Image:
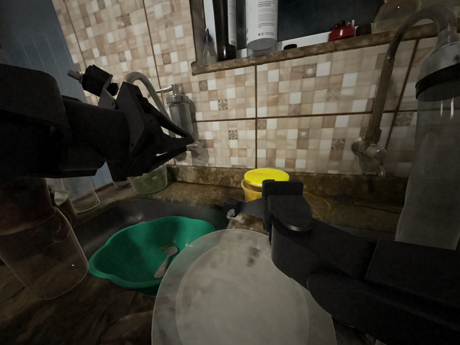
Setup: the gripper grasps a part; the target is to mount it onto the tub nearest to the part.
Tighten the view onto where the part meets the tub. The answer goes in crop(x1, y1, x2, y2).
crop(230, 120, 330, 220)
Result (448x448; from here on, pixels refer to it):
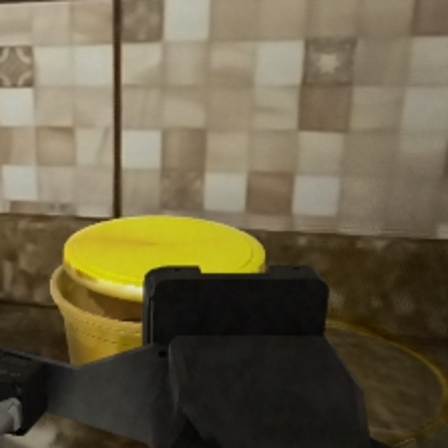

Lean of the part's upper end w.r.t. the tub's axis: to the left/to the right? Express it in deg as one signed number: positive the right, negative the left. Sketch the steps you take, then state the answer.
Bottom at [161, 261]
10 mm back along its center line: [161, 245]
If it were straight, that would be at [161, 245]
The difference has a component of 0.1 px to the right
At about 1.72 px/mm, that's 0.1 / 1.72 = 0.1 mm
Its upper end leans asin(0.1 / 10) = 1° that way, so its bottom points to the left
So: 1

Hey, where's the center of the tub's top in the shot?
[146, 279]

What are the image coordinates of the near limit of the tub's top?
[145, 326]

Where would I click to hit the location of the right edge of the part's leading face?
[264, 263]

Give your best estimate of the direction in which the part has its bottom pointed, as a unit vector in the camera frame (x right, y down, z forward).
[0.06, 0.94, 0.35]

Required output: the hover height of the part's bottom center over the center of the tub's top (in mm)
6.2

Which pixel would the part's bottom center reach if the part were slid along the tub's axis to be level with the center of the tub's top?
[161, 270]

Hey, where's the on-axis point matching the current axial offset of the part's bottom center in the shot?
[146, 270]
